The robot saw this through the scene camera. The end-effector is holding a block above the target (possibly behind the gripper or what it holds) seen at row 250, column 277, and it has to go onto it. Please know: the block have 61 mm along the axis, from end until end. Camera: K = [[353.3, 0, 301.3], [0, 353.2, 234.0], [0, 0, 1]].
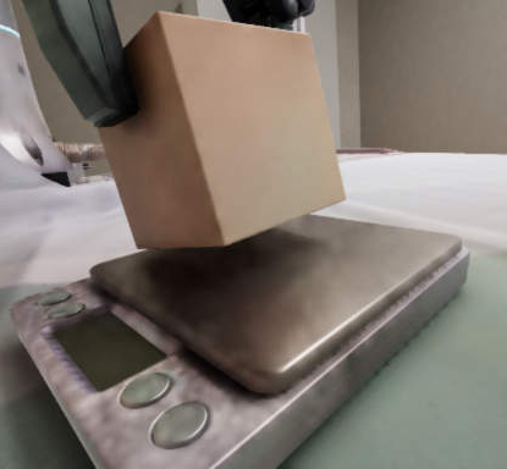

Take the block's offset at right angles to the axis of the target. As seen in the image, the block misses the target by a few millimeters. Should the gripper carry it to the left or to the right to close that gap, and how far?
To the right, 12 mm
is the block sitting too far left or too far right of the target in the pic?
too far left
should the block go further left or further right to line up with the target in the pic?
further right
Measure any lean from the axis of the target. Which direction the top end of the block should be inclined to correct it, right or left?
It should be inclined to the right.
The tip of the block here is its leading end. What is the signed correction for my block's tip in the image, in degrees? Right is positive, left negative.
-8.3°
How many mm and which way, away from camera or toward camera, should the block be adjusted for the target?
12 mm toward the camera.
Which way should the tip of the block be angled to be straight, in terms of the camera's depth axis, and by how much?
Away from the camera, 7.1°
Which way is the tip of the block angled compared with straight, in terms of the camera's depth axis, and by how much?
Toward the camera, 7.1°
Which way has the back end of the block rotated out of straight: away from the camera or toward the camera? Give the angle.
Away from the camera, 7.1°
